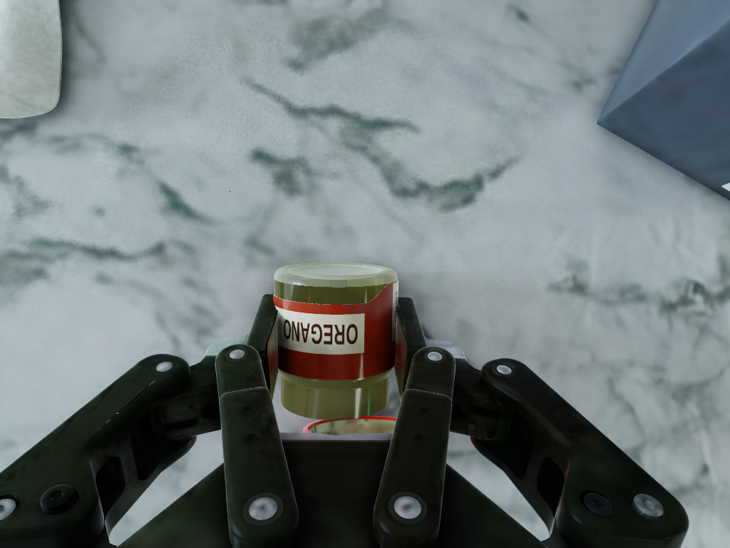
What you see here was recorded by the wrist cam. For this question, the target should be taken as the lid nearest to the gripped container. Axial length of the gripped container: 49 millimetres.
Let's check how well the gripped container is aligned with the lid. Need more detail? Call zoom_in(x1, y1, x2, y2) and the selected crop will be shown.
zoom_in(230, 170, 500, 440)
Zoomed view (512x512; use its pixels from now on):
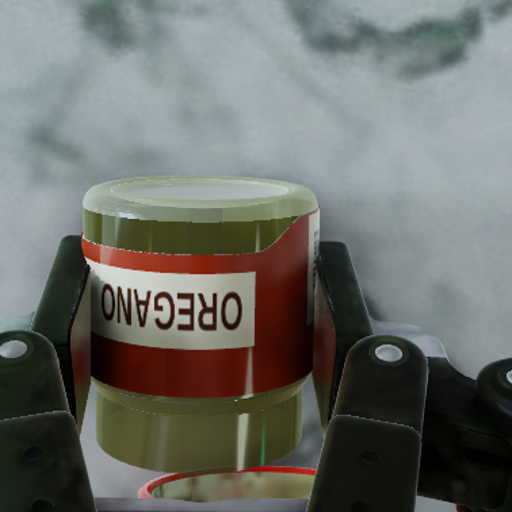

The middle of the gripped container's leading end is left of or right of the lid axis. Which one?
left

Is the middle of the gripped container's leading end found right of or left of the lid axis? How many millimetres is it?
10 mm left
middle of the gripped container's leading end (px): [199, 431]

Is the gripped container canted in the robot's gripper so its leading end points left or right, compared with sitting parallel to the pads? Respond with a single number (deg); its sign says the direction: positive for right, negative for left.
1

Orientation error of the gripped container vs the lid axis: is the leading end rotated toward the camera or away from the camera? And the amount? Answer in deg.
14 degrees away

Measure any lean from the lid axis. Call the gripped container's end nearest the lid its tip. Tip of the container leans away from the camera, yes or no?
Yes
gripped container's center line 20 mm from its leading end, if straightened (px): [198, 328]
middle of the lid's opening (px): [254, 486]
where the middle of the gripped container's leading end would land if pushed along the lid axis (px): [199, 482]
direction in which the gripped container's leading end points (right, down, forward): [-0.01, 0.99, 0.14]
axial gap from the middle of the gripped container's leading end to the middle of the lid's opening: 10 mm

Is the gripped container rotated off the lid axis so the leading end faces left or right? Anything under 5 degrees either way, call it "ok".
ok

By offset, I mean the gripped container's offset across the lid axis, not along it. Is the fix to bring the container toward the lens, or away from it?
Toward the lens, 5 mm.

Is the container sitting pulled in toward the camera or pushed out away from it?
Pushed out away from the camera, 5 mm.
